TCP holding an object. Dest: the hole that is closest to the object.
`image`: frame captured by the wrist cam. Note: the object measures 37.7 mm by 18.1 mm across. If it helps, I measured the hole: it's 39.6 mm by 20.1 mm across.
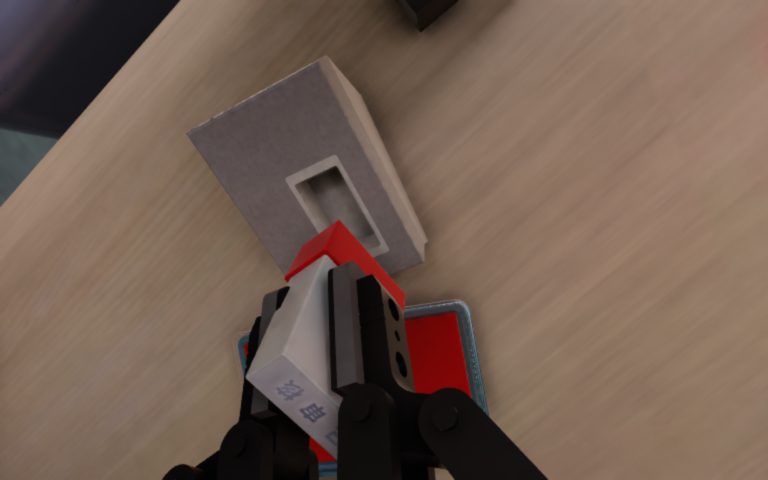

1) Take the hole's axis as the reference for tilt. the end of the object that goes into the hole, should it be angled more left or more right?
left

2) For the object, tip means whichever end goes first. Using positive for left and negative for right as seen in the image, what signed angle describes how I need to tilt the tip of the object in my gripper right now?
2°

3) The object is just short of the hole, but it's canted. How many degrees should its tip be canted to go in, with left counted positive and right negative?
+2°

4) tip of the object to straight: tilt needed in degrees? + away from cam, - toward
-2°

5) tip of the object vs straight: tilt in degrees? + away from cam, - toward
+2°

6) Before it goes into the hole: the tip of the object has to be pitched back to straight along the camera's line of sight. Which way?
Toward the lens

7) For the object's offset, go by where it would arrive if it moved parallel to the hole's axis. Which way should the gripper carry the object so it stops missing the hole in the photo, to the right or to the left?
It should carry it to the left.

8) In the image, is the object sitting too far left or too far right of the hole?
Right

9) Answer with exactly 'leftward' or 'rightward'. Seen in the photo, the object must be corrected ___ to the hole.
leftward

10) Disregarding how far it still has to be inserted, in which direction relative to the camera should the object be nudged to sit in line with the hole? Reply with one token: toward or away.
toward

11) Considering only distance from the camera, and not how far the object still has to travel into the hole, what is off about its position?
It is too far from the camera

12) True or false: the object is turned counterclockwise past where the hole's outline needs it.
True

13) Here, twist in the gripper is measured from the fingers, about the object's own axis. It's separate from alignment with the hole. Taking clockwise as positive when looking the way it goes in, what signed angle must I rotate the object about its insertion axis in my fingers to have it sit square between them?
12°
